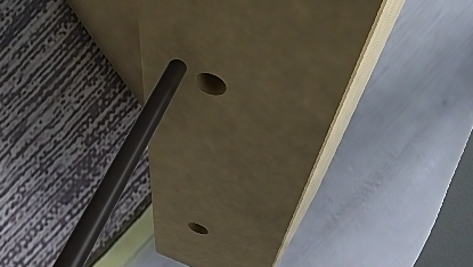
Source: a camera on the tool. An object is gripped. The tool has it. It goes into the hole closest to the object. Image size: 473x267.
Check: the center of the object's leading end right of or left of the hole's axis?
Left
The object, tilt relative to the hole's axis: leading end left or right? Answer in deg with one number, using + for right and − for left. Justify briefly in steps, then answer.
Leading end at (179, 63)
30 mm back along its center line: (103, 201)
If it were straight, that would be at (102, 200)
The difference has a component of 1.6 px right
At about 5.49 px/mm, that's 1.6 / 5.49 = 0.3 mm
Its tail end leans asin(0.3 / 30) = 1° that way, so its leading end points left
Answer: -1
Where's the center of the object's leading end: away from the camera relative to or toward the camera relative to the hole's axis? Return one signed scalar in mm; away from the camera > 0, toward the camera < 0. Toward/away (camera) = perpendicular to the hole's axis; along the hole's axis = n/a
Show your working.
Leading end at (179, 63), hole at (210, 84)
Gap along the axis ≈ 4.5 mm
Pushed straight in, it lands at (190, 44)
Its miss has a component of 27.5 px toward the camera
Scale that way ≈ 3.2 px/mm
Offset = 27.5 / 3.2 = 8.6 mm
Answer: -8.6
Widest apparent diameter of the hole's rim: 34 px
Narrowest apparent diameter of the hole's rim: 20 px
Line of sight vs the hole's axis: 58°
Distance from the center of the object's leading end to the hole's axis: 11.2 mm
